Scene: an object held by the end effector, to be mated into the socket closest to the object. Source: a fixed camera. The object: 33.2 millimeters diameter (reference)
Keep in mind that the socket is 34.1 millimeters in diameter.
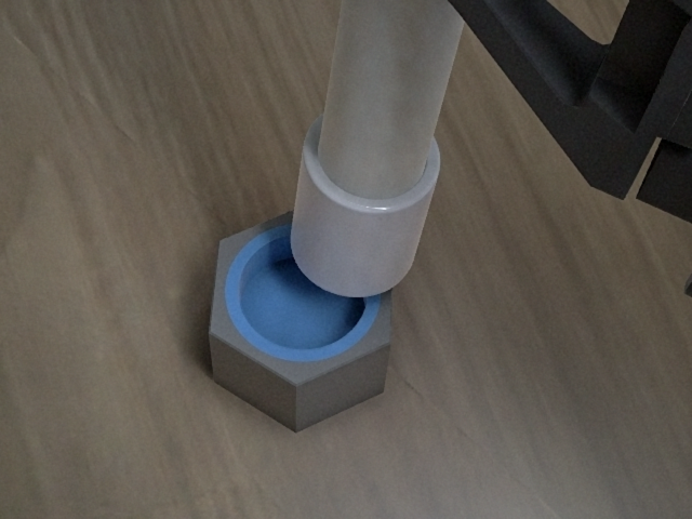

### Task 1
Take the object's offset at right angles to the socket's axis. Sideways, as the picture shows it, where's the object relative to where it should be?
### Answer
Too far right
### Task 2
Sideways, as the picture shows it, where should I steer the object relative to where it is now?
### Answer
Further left
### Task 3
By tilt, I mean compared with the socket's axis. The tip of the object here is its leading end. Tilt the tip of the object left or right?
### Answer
Right
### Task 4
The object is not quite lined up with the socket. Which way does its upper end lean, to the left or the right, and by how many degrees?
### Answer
To the right, 4°
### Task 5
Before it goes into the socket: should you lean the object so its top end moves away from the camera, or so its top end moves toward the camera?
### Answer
toward
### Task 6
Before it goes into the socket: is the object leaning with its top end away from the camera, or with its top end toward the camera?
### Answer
away
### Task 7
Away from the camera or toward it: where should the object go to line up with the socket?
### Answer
Toward it
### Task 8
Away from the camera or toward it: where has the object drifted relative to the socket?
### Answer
Away from it
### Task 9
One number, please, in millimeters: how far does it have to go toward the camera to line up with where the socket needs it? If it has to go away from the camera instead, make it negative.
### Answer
+12.4 mm
